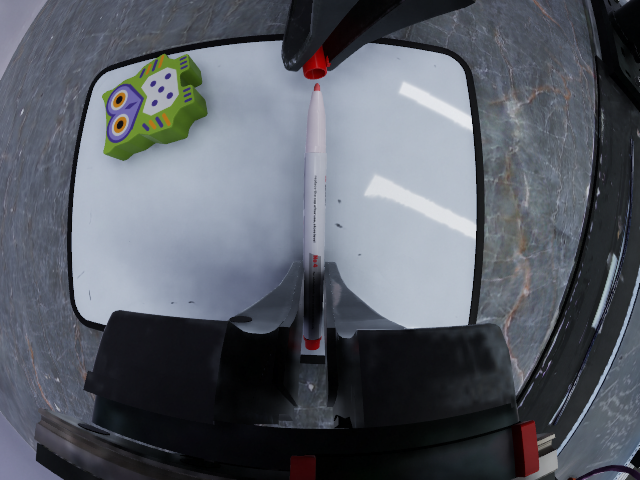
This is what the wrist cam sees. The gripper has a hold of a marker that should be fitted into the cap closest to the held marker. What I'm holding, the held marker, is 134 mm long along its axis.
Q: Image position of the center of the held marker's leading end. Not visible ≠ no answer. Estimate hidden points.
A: (317, 83)

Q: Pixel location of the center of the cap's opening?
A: (315, 73)

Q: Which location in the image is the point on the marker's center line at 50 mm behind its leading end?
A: (314, 191)

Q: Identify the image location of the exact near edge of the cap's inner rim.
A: (314, 69)

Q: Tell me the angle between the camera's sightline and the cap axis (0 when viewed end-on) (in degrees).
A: 59 degrees

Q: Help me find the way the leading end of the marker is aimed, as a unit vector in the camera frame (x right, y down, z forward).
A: [0.02, -0.97, -0.26]

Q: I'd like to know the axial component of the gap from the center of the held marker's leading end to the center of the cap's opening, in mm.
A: 3.6 mm

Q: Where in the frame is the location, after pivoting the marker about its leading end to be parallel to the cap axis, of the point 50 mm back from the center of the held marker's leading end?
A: (335, 189)

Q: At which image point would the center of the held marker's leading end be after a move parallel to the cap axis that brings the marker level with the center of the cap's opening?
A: (316, 76)

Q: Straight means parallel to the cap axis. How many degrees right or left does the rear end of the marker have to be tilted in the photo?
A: 11° right.

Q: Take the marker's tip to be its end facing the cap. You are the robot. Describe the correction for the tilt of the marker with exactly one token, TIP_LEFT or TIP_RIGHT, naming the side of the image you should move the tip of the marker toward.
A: TIP_LEFT

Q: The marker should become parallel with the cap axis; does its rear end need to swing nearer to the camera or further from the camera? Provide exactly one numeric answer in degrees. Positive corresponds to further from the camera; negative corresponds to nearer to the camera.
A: -12

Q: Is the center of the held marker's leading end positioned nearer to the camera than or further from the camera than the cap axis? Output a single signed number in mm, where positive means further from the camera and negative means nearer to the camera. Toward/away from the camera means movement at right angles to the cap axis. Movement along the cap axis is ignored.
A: 2.8
